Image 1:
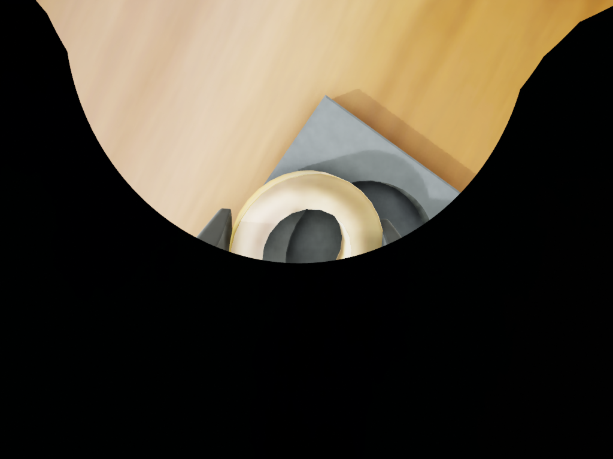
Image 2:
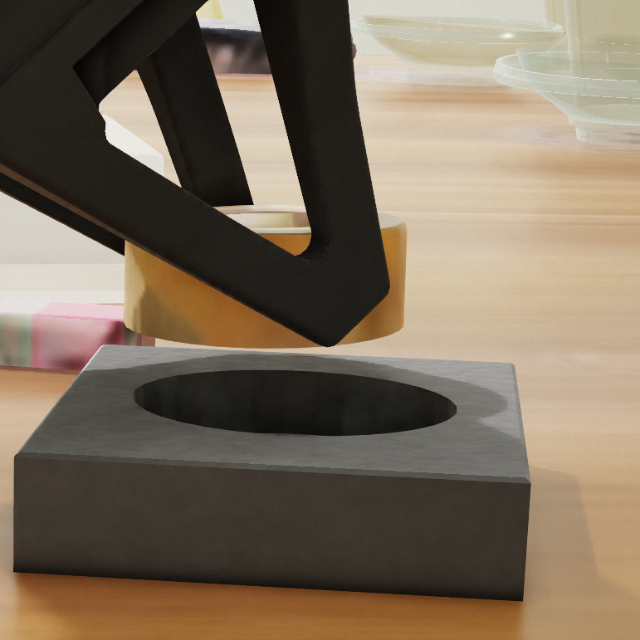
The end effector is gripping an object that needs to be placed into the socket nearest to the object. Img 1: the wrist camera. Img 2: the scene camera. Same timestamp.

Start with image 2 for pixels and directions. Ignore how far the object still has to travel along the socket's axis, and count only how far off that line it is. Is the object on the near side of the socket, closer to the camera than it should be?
No

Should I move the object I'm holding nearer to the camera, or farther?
I should move it nearer.

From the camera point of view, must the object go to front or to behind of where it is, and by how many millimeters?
To front, 20 mm

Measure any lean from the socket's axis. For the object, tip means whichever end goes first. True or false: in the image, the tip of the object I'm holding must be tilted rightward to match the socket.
False

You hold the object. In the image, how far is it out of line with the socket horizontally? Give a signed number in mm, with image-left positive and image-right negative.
+5 mm

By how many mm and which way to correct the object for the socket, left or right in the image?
5 mm right

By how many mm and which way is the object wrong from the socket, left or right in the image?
5 mm left
